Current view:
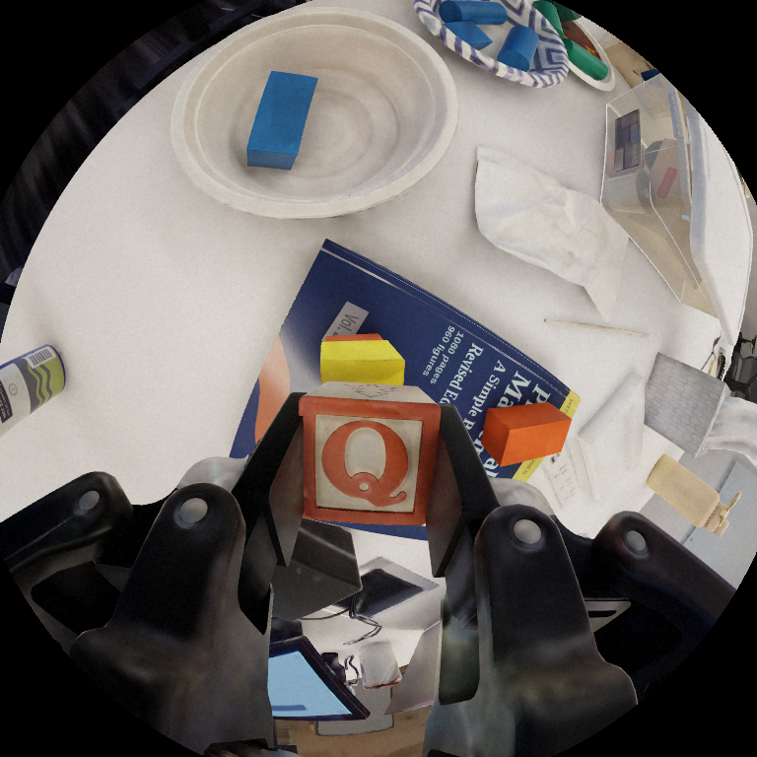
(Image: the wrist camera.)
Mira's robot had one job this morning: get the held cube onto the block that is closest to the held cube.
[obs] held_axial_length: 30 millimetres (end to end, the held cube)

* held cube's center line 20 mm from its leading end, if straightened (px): (382, 469)
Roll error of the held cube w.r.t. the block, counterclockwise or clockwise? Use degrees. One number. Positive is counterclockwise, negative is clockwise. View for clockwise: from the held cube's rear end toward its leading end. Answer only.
-3.5
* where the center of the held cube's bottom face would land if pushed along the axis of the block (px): (363, 407)
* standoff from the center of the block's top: 16 mm
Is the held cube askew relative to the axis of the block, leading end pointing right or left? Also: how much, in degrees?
5.7° right
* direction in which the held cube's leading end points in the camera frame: [-0.01, -0.09, 1.00]
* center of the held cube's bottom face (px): (370, 430)
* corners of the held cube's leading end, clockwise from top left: (324, 380), (420, 386), (412, 475), (322, 469)
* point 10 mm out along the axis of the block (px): (367, 414)
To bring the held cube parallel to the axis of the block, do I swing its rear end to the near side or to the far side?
far side
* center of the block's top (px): (363, 401)
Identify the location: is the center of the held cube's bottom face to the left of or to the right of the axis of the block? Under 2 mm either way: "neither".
neither
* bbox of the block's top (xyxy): [319, 359, 405, 439]
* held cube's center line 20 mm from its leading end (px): (368, 451)
